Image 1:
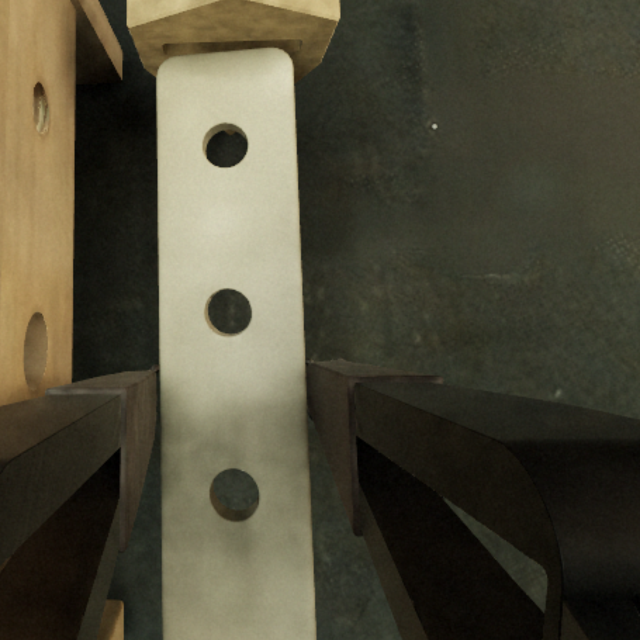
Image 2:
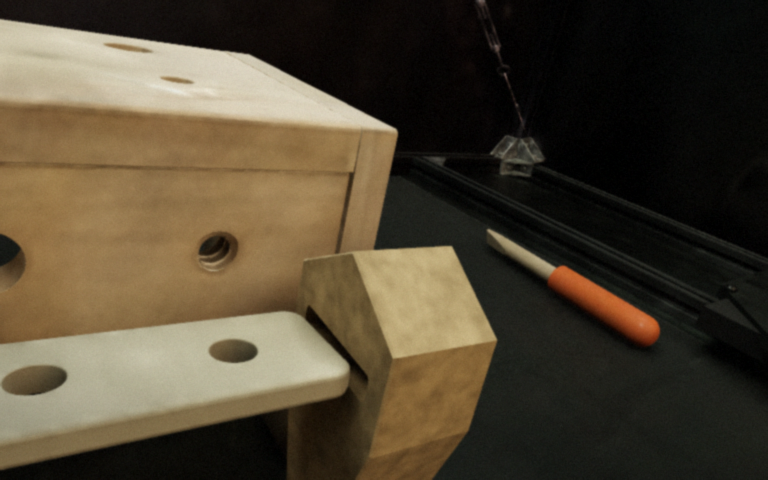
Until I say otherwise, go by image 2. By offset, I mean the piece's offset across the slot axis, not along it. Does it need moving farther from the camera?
No.
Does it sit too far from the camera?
Yes.
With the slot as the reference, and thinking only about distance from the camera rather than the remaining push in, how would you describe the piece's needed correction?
Closer to the camera
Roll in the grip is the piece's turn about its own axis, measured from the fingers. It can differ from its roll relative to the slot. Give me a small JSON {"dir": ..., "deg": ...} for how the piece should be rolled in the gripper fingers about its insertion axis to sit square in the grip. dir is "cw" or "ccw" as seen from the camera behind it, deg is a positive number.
{"dir": "cw", "deg": 5}
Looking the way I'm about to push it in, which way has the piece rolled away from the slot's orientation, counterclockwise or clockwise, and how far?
Counterclockwise, 5°.
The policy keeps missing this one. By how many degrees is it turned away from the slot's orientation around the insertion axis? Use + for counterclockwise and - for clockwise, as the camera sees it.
5°
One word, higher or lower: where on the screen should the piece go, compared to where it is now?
lower
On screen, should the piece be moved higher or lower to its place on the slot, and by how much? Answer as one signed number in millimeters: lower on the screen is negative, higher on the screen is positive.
-0.6 mm
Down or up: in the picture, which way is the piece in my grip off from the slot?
up
